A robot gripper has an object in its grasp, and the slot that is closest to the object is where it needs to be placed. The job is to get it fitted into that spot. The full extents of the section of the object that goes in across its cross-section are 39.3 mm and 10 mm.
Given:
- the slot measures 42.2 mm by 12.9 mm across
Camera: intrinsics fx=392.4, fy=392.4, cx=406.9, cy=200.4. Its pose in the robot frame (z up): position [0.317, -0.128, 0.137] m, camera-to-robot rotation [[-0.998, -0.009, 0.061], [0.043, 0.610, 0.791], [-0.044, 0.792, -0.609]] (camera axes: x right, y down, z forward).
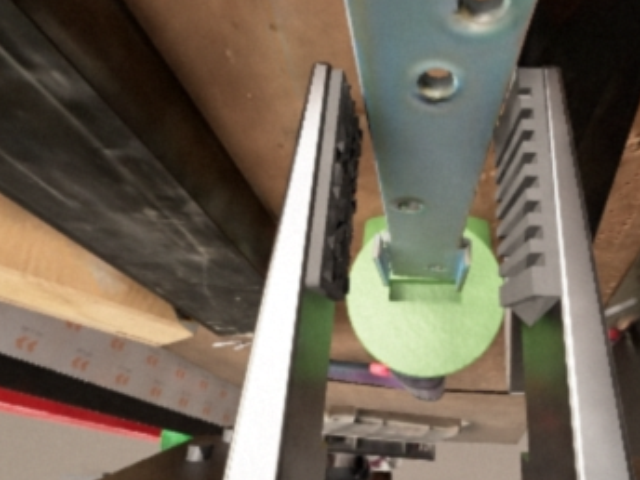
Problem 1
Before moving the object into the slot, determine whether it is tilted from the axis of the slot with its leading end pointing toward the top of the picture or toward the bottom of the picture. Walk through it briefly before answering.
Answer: Leading end at (423, 280)
50 mm back along its center line: (423, 251)
If it were straight, that would be at (421, 256)
The difference has a component of 4.9 px toward the top of the picture
At about 2.49 px/mm, that's 4.9 / 2.49 = 2.0 mm
Its back end leans asin(2.0 / 50) = 2° that way, so its leading end points toward the bottom of the picture
=> Down
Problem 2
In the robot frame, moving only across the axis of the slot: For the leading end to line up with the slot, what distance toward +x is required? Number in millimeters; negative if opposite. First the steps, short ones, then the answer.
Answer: Move to the right ≈ 0.6 mm, along [-1.00, -0.01, -0.03]
Move toward the bottom of the picture ≈ 0.1 mm, along [-0.03, 0.27, 0.96]
x: 0.6 × -1.0 + 0.1 × -0.03 = -0.6 mm
=> -0.6
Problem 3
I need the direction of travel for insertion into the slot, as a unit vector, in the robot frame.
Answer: [0.00, 0.96, -0.27]
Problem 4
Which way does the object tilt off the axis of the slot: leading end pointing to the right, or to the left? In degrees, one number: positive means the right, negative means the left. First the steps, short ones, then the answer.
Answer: Leading end at (423, 280)
50 mm back along its center line: (423, 251)
If it were straight, that would be at (421, 256)
The difference has a component of 2.4 px to the right
At about 2.55 px/mm, that's 2.4 / 2.55 = 0.9 mm
Its back end leans asin(0.9 / 50) = 1° that way, so its leading end points to the left
=> -1
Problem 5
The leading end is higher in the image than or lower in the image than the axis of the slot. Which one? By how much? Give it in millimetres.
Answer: 0.1 mm higher
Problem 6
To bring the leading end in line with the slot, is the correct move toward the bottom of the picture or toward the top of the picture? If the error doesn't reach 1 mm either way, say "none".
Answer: none
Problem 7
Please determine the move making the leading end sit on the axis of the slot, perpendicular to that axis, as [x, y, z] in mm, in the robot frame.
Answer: [-0.6, 0.0, 0.1]
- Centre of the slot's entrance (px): (425, 290)
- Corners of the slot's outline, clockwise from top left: (389, 278), (461, 279), (461, 302), (388, 301)
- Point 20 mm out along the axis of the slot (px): (424, 284)
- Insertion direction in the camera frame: [0.05, 0.37, 0.93]
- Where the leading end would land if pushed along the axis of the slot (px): (424, 290)
